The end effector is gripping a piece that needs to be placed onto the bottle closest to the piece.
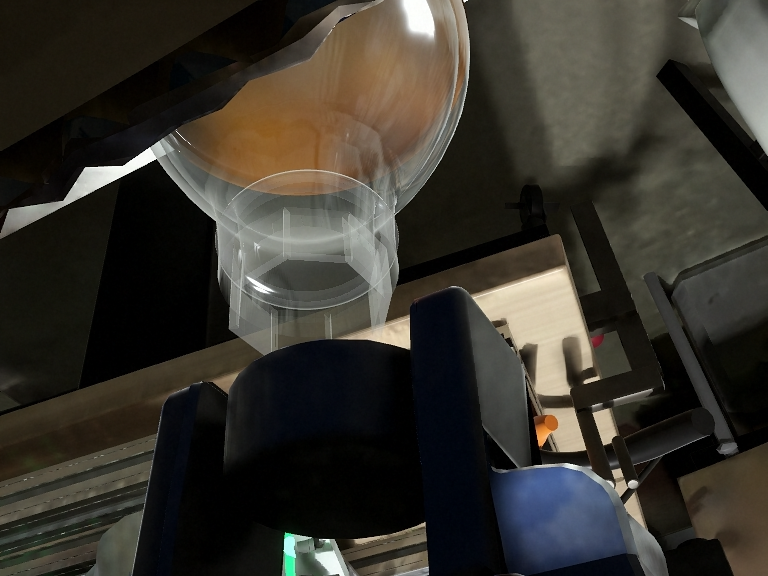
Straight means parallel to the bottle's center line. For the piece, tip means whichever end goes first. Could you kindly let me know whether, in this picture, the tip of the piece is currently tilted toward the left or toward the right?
The tip is tilted toward the right.

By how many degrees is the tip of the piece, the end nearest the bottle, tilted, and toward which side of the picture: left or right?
4° to the right

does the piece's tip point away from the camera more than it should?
no

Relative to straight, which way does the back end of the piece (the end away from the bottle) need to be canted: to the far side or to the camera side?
Camera side

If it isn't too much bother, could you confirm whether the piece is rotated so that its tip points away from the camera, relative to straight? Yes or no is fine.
No

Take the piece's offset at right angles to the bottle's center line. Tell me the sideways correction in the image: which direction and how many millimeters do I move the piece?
Left, 3.9 mm
